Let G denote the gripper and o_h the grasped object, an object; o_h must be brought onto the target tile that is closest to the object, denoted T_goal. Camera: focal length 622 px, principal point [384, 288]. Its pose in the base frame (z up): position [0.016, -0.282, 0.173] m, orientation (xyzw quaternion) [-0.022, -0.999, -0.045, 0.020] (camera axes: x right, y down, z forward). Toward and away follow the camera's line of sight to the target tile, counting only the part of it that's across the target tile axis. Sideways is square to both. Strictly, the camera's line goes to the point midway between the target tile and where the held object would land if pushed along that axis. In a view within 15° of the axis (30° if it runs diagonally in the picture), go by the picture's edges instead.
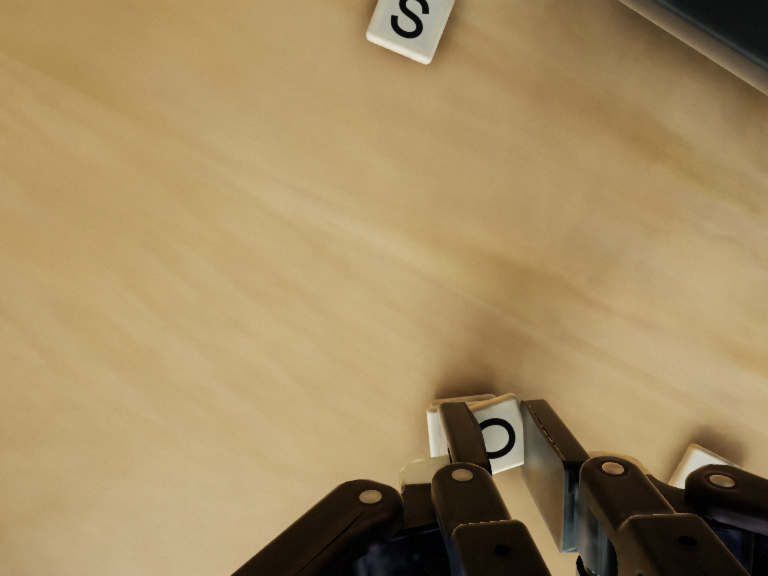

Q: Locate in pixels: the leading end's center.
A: [490, 434]
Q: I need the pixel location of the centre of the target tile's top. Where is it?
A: [464, 439]
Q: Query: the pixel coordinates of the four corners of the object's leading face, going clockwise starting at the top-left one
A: [446, 412], [513, 390], [533, 455], [468, 477]
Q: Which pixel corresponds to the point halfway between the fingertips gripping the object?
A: [491, 434]
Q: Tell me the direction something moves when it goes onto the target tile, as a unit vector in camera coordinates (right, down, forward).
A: [-0.04, -0.09, 1.00]
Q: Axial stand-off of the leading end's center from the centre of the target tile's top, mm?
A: 1.9 mm
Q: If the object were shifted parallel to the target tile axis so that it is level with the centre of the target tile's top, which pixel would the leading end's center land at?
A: [489, 431]
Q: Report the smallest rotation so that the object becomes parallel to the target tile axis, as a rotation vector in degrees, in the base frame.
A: [-1, 0, 0]
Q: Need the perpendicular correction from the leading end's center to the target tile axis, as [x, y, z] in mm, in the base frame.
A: [6.8, 1.9, 0.0]
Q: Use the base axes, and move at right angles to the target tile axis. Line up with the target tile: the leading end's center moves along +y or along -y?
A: +y
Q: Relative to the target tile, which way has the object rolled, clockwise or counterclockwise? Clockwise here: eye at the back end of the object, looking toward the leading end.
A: counterclockwise
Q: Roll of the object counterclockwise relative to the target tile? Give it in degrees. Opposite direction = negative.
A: 13
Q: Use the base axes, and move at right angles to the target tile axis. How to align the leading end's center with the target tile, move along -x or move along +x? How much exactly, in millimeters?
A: +x, 6.8 mm
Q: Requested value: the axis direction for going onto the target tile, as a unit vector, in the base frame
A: [0.00, 0.00, -1.00]
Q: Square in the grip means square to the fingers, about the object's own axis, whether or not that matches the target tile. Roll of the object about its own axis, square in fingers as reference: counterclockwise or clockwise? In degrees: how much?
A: counterclockwise, 16 deg
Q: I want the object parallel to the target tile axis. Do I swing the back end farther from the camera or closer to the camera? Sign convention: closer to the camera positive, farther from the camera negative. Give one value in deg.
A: -1
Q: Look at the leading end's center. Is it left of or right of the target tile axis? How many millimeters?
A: right, 6.8 mm
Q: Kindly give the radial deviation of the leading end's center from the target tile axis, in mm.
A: 7.0 mm
